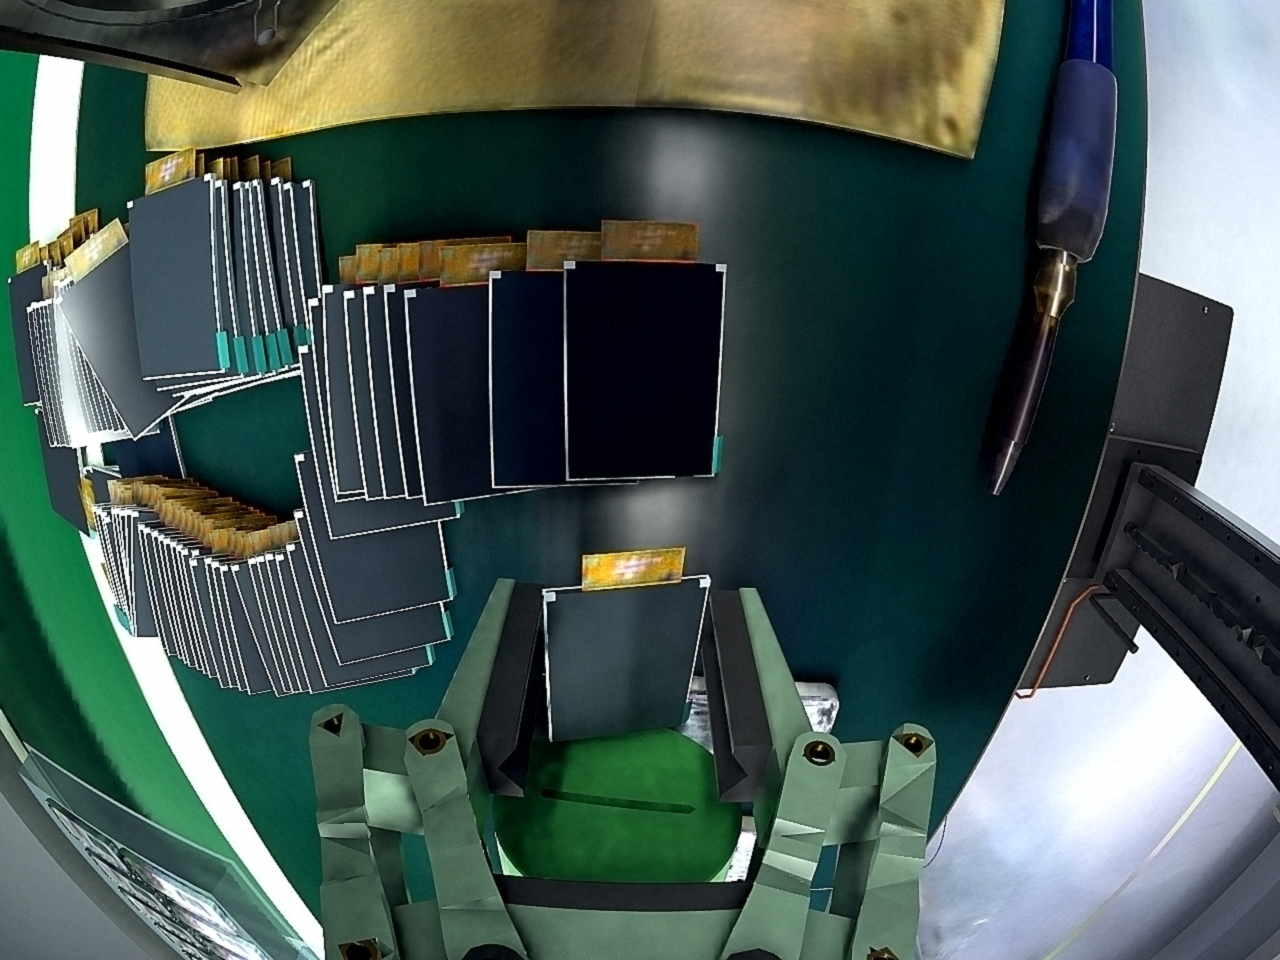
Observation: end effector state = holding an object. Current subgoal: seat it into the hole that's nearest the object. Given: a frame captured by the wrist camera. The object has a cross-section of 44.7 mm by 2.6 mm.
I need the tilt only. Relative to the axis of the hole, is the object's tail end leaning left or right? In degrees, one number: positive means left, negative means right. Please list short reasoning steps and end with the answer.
Leading end at (620, 732)
50 mm back along its center line: (627, 617)
If it were straight, that would be at (627, 603)
The difference has a component of 1.2 px right
At about 3.81 px/mm, that's 1.2 / 3.81 = 0.3 mm
Its tail end leans asin(0.3 / 50) = 0° that way
So: 0

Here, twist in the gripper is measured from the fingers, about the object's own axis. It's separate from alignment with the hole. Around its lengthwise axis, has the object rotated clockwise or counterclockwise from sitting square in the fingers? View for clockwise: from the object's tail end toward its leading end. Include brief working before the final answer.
Across its leading end, its midline runs from (549, 741) to (688, 722)
Square in the fingers, that would run from (549, 728) to (691, 734)
So it's rolled about 13° counterclockwise
So: Counterclockwise

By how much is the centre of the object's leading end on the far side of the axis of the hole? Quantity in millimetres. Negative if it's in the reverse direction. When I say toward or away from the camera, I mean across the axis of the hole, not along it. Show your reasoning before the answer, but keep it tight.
Leading end at (620, 732), hole at (617, 802)
Gap along the axis ≈ 6.3 mm
Pushed straight in, it lands at (619, 745)
Its miss has a component of 57.1 px away from the camera
Scale that way ≈ 2.42 px/mm
Offset = 57.1 / 2.42 = 23.6 mm
So: 23.6

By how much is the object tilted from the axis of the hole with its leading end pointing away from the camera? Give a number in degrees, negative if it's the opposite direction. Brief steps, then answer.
If it were straight, the object would be seen about 44° from end-on
It's seen about 37° from end-on
Its tail end leans 44 - 37 = 7° towards the camera, so its leading end points away from the camera
So: 7

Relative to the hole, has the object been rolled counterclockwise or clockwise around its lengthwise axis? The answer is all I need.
Counterclockwise

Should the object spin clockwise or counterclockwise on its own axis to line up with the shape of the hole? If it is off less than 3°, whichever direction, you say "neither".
Clockwise

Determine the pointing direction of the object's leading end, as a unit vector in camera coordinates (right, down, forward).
[-0.06, 0.87, 0.48]

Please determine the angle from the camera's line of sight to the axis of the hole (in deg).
37
